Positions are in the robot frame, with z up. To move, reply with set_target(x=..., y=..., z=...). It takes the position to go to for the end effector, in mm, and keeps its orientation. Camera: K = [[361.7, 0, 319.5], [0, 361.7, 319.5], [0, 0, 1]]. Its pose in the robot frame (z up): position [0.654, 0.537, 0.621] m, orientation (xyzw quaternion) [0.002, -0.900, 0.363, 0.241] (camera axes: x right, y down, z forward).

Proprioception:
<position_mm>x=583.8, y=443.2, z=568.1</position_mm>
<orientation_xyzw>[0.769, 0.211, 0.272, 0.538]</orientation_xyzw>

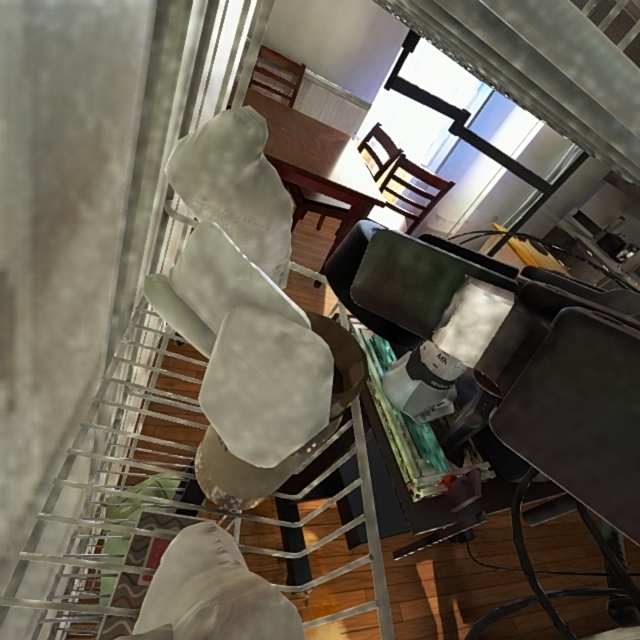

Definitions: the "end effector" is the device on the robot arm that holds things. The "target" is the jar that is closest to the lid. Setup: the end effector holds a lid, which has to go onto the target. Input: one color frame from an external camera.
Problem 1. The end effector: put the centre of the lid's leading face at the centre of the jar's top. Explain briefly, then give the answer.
Now at x=583.8, y=443.2, z=568.1
Move by x=12.9, y=9.9, z=-20.3
x: 583.8 + 12.9 = 596.7
y: 443.2 + 9.9 = 453.1
z: 568.1 - 20.3 = 547.8
Answer: set_target(x=596.7, y=453.1, z=547.8)
